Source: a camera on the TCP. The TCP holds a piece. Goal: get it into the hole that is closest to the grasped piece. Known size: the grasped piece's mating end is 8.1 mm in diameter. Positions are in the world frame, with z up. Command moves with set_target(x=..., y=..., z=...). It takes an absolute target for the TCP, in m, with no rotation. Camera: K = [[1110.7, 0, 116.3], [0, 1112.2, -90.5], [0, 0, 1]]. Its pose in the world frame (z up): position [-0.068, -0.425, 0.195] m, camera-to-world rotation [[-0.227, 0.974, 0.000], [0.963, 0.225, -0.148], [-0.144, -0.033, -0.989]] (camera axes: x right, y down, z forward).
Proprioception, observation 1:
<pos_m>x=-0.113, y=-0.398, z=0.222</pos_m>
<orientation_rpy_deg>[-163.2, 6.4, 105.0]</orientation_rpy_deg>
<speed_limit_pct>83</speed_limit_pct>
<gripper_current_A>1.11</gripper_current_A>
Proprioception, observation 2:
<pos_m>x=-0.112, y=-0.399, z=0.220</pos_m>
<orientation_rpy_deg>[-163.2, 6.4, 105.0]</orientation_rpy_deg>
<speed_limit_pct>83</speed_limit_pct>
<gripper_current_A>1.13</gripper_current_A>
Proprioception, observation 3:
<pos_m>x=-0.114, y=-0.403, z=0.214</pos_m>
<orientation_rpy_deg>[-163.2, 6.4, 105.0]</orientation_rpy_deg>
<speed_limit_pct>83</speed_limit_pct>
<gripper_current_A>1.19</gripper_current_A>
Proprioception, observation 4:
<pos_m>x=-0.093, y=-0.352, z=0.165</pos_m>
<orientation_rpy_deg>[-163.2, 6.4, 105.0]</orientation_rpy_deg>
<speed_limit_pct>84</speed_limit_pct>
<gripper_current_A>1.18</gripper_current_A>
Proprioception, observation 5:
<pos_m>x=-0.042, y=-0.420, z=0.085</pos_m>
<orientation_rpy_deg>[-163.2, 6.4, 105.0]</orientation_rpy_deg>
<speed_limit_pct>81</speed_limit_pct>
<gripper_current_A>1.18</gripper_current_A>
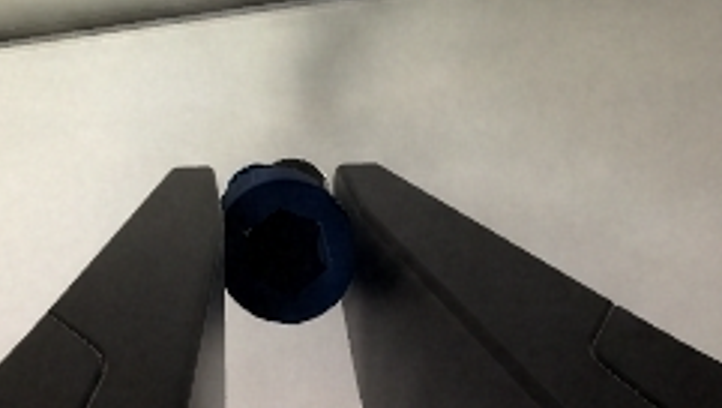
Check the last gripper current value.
1.18 A

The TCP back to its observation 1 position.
set_target(x=-0.113, y=-0.398, z=0.222)

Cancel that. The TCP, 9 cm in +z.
set_target(x=-0.042, y=-0.420, z=0.175)

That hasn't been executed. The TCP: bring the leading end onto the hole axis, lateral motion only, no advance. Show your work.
Now at x=-0.042, y=-0.420, z=0.085
Move by x=0.001, y=0.004, z=0.000
x: -0.042 + 0.001 = -0.041
y: -0.420 + 0.004 = -0.416
z: 0.085 + 0.000 = 0.085
Final answer: set_target(x=-0.041, y=-0.416, z=0.085)
